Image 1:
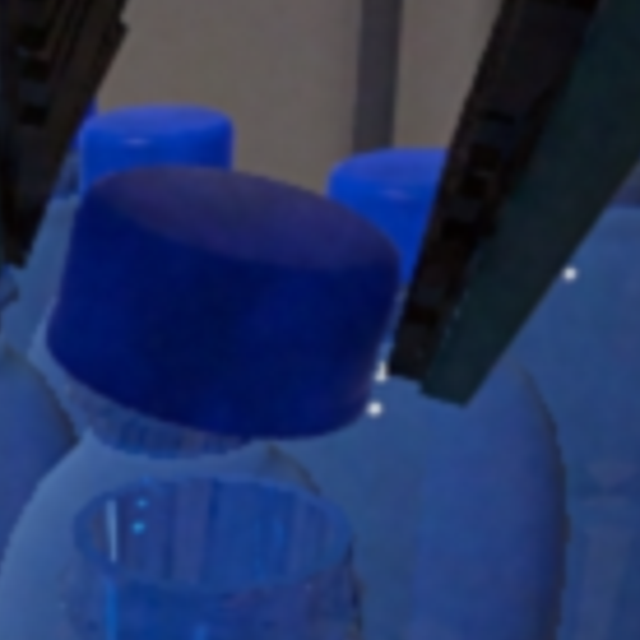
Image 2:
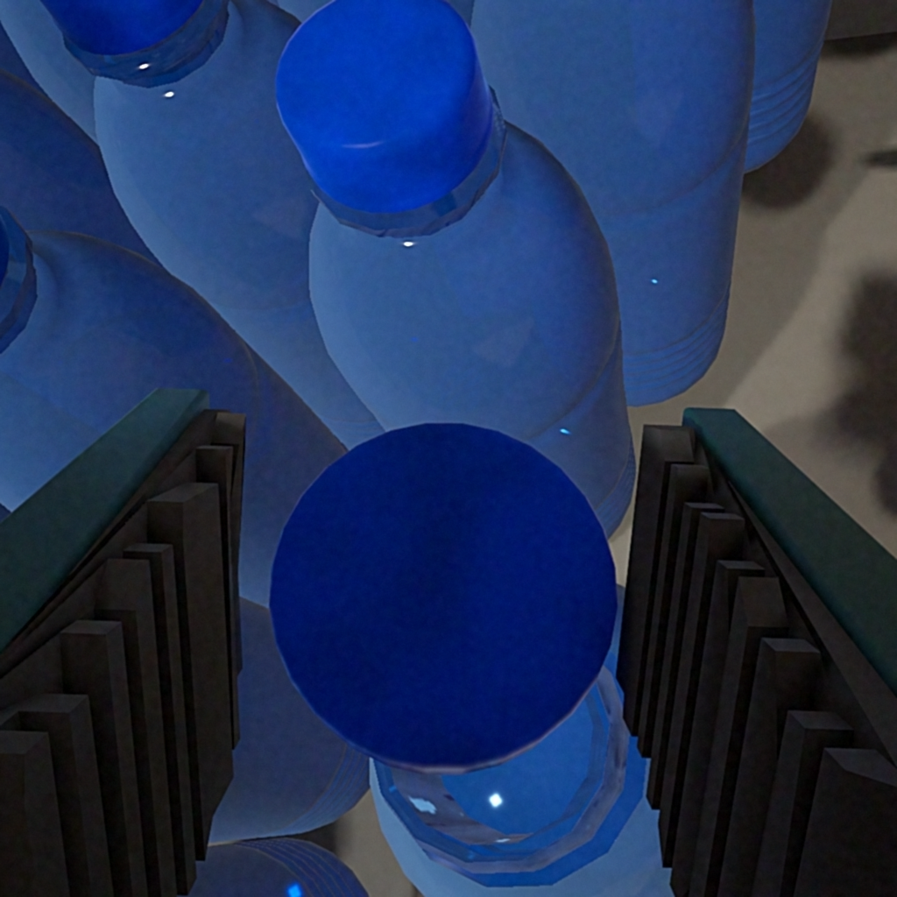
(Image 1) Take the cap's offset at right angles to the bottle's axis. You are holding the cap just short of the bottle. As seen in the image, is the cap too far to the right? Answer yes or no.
No
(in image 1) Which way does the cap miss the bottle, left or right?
left
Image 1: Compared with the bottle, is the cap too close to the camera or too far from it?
Too far
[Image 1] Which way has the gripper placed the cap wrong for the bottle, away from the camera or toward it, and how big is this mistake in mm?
Away from the camera, 10.4 mm.
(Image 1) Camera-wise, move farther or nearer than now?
Nearer
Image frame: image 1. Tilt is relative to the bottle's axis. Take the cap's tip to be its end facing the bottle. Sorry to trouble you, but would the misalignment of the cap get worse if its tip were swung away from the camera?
Yes
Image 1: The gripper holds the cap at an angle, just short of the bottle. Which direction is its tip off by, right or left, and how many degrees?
Left, 13 degrees
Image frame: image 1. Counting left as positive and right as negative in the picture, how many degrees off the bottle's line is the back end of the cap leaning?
-13°
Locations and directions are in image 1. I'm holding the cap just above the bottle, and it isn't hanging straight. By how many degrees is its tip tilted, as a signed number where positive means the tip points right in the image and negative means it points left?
-13°
